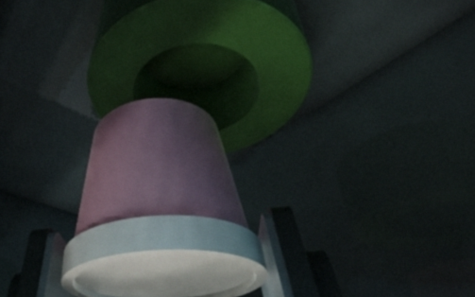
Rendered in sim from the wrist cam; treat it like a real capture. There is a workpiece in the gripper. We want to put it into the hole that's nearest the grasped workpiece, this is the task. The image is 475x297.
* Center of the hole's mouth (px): (194, 95)
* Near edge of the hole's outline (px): (198, 43)
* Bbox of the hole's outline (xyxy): [132, 43, 259, 134]
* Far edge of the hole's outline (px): (192, 134)
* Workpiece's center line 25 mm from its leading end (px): (159, 204)
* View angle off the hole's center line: 45°
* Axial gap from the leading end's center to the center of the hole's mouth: 26.9 mm
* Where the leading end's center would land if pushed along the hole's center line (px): (158, 88)
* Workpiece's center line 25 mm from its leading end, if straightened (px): (152, 203)
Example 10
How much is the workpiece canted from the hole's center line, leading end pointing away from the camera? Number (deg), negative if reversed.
-1
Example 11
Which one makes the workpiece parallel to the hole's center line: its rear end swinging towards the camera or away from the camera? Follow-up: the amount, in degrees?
1° towards
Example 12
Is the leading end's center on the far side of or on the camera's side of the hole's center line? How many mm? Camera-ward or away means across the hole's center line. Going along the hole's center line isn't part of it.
4.1 mm to the camera's side
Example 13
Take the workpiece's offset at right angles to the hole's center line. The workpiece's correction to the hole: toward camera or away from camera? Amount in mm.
Away from camera, 4.1 mm.
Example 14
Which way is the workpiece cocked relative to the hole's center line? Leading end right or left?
Left
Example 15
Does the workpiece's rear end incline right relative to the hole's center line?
Yes
